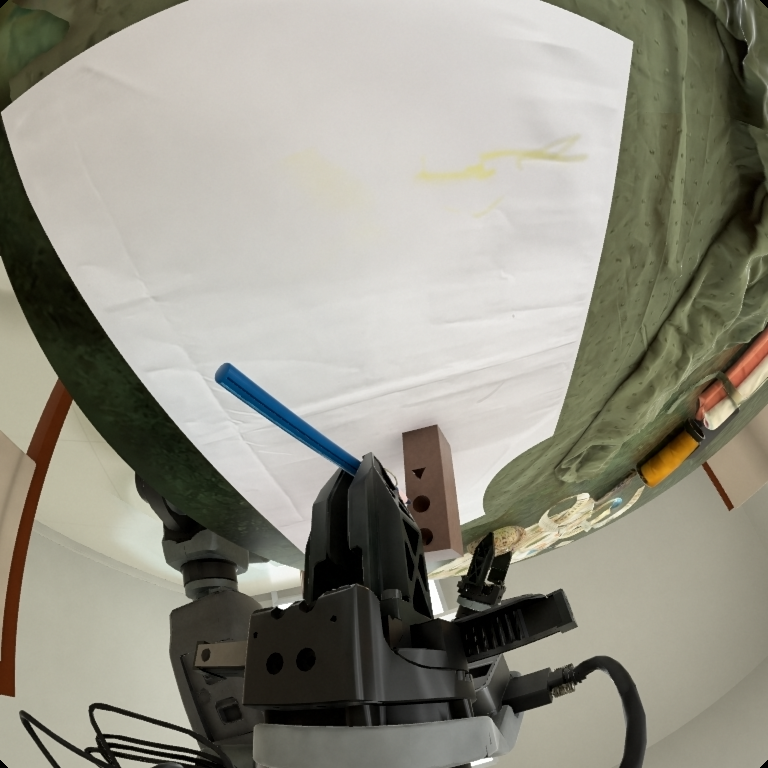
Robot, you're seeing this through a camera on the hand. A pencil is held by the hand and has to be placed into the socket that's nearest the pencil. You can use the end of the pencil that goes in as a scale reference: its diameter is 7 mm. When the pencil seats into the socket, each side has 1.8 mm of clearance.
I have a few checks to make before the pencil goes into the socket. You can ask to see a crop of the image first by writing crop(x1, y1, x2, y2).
crop(360, 450, 460, 550)
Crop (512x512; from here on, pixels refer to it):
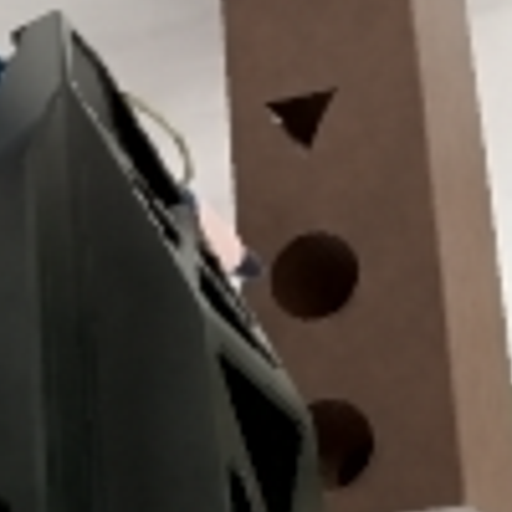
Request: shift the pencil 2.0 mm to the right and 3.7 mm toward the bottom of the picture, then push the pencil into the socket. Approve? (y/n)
No. That move goes the wrong way. Swing the pencil's rear end 4° to the right, pivoting on its leading end. Move the pencil 2.0 mm to the right and 3.7 mm toward the top of the picture. Then push it straight in.
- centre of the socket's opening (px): (314, 276)
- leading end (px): (256, 273)
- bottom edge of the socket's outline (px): (316, 320)
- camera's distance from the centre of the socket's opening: 21.9 cm
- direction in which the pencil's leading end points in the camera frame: [0.46, 0.52, 0.72]
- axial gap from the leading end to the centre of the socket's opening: 14.3 mm
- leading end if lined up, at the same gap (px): (272, 239)
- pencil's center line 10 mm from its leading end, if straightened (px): (223, 246)
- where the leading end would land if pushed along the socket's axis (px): (298, 308)
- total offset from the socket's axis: 4.2 mm
